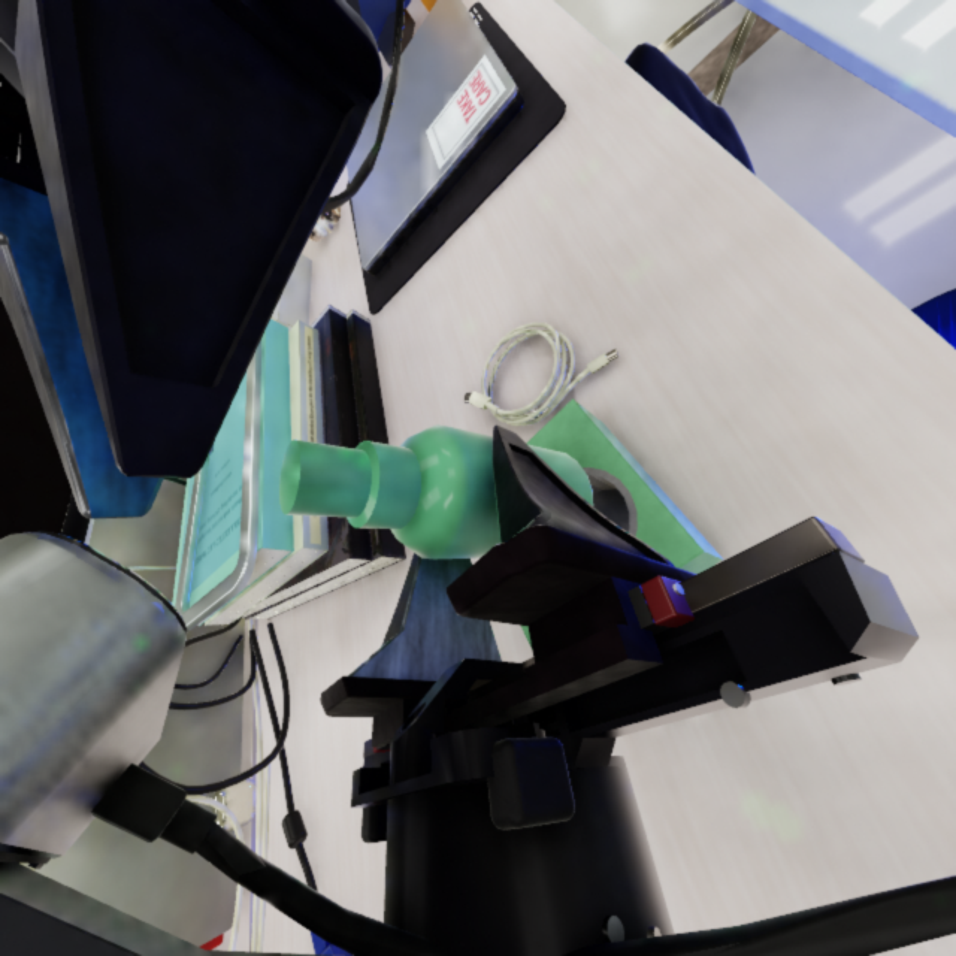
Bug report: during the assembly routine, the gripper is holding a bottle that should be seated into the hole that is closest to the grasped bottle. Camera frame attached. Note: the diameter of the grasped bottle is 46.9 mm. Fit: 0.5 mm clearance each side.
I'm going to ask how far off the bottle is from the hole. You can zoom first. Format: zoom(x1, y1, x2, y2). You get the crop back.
zoom(250, 220, 750, 720)
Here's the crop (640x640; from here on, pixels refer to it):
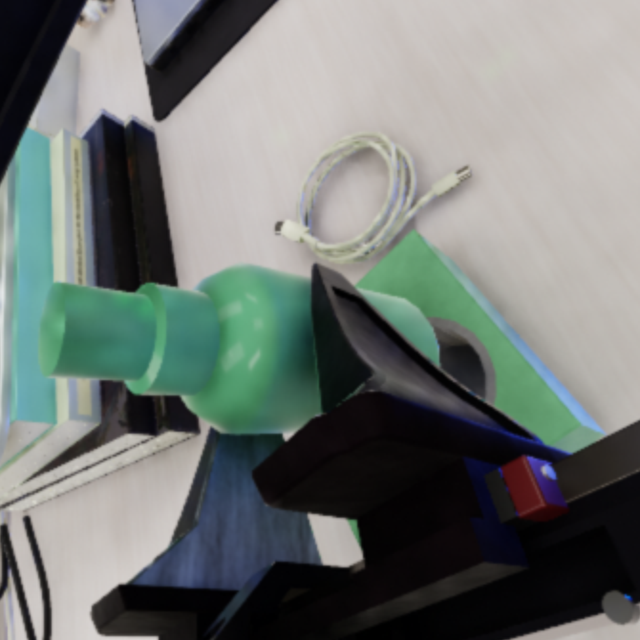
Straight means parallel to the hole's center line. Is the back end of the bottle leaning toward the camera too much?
No
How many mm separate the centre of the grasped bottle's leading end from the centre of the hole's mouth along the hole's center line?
25.1 mm
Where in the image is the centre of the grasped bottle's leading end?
(386, 362)
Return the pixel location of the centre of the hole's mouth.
(423, 386)
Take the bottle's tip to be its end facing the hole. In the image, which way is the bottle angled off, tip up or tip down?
Tip up
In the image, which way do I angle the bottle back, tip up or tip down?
Tip down
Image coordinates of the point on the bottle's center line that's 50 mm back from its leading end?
(274, 351)
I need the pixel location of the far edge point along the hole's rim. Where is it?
(372, 368)
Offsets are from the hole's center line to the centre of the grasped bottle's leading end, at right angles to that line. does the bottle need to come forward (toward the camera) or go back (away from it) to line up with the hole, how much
forward, 3.7 mm
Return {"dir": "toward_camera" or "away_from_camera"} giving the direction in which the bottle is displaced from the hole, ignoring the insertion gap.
{"dir": "away_from_camera"}
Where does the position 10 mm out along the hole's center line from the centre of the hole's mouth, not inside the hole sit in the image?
(411, 382)
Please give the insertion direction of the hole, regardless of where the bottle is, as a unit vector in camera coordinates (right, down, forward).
[0.63, 0.22, 0.74]
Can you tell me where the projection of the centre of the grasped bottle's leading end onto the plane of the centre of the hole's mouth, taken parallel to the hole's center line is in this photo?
(418, 374)
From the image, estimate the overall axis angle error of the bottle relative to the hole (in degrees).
12 degrees
